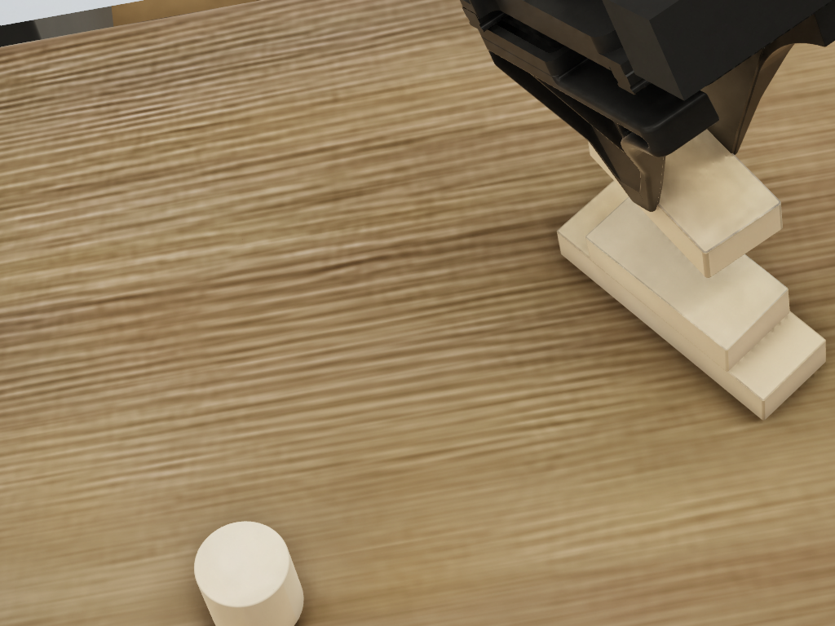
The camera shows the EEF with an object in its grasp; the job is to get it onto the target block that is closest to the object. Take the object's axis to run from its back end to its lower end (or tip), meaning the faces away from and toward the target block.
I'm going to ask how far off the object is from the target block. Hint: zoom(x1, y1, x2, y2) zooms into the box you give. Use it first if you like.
zoom(365, 0, 835, 470)
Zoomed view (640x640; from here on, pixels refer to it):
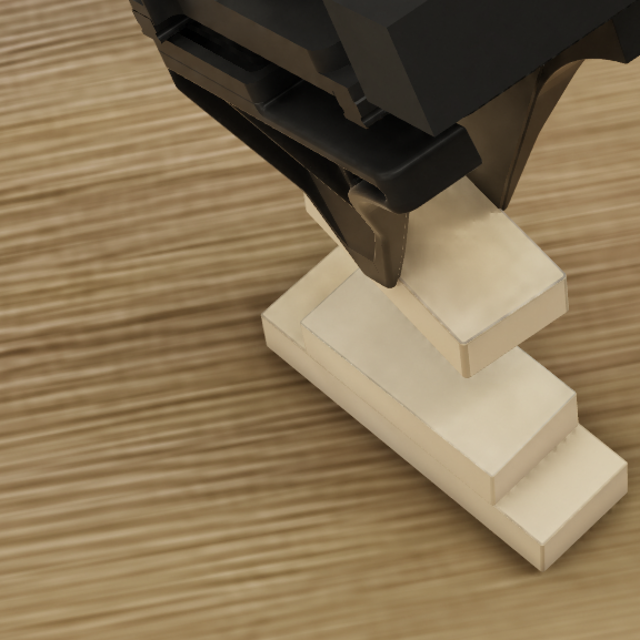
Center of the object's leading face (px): [435, 259]
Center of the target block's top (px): [437, 357]
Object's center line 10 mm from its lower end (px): [433, 234]
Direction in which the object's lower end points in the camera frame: [0.12, 0.53, 0.84]
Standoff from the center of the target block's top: 25.1 mm
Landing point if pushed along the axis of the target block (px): [440, 314]
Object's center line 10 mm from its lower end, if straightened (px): [433, 236]
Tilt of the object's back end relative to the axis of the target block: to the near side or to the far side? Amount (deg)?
Far side, 3°
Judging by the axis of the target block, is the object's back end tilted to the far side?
Yes
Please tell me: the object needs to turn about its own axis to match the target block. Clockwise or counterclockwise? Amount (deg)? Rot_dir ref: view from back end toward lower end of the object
Counterclockwise, 9°
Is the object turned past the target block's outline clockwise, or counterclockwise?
clockwise
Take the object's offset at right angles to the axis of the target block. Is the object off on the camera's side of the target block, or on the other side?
the other side
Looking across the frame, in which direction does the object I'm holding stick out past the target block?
To the right.
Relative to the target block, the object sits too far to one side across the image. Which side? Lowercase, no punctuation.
right
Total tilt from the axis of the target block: 3°
